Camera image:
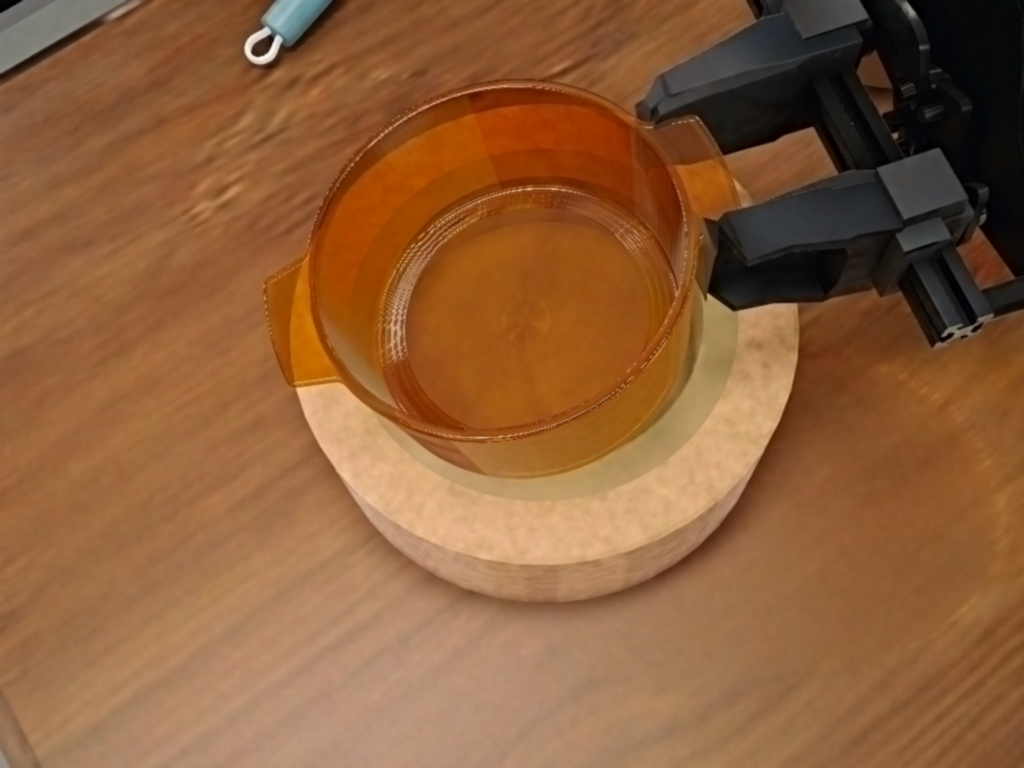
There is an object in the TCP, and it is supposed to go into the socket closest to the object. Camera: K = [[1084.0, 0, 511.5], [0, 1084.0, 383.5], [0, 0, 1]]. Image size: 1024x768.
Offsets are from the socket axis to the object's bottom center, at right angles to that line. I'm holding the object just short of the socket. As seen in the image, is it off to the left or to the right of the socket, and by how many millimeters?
To the left, 4 mm

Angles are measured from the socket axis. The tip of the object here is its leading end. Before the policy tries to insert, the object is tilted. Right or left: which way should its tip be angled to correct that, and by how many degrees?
Left, 8 degrees

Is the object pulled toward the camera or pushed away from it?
pulled

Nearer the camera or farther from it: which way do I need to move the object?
Farther from it.

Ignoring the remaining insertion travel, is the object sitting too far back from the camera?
No.
